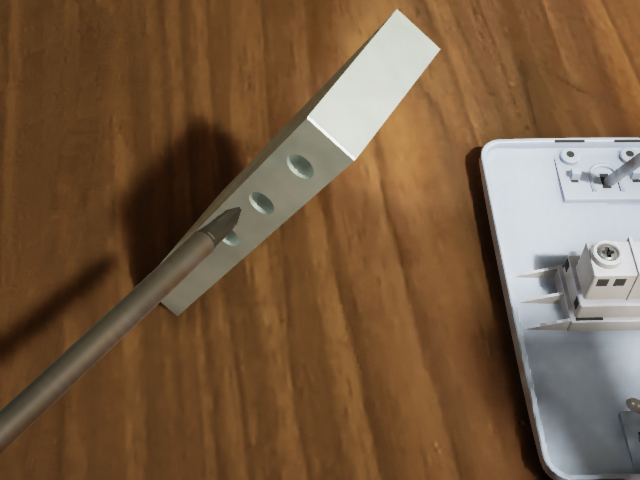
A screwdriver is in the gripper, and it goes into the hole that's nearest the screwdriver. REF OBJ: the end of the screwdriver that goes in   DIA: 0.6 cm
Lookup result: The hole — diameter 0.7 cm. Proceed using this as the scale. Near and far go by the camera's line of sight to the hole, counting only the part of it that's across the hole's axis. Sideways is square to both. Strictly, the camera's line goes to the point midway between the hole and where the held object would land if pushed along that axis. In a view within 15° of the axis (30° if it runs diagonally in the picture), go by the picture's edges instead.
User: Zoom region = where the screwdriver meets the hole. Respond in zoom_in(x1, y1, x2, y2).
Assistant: zoom_in(130, 120, 320, 310)
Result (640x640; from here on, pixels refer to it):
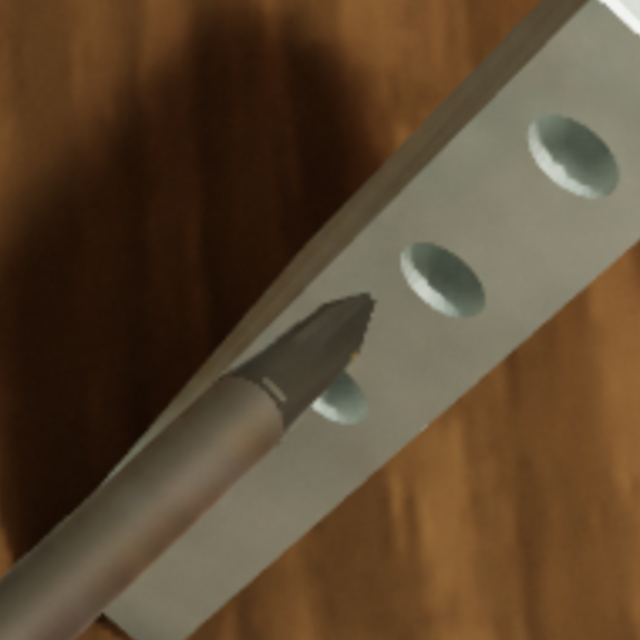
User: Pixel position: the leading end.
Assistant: (368, 299)
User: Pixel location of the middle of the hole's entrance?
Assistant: (442, 280)
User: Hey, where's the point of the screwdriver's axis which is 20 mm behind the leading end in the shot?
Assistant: (203, 453)
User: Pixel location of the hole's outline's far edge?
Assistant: (425, 301)
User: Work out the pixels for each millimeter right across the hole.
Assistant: 14.3
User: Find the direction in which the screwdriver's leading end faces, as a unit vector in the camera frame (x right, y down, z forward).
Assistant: [0.49, -0.52, 0.70]
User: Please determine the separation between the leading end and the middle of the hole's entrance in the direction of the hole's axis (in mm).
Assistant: 6.0
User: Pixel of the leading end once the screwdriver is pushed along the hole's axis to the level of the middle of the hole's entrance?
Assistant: (414, 243)
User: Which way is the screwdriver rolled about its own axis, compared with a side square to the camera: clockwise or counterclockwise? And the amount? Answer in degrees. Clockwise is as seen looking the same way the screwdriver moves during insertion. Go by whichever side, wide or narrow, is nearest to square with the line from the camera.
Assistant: 6° clockwise
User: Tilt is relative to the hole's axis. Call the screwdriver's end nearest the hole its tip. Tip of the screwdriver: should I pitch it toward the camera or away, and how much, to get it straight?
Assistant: Toward, 10°
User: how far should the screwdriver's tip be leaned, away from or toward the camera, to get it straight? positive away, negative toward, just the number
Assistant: -10°
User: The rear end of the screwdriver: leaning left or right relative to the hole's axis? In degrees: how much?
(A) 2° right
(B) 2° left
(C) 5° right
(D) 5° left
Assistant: D
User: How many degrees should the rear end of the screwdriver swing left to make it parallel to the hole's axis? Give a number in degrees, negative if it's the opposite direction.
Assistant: -5
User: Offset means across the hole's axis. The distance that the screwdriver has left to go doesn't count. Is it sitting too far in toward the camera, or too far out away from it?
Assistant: Too far in toward the camera
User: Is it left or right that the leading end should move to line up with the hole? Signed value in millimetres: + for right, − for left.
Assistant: 3.2
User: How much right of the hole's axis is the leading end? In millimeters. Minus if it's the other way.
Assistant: -3.2
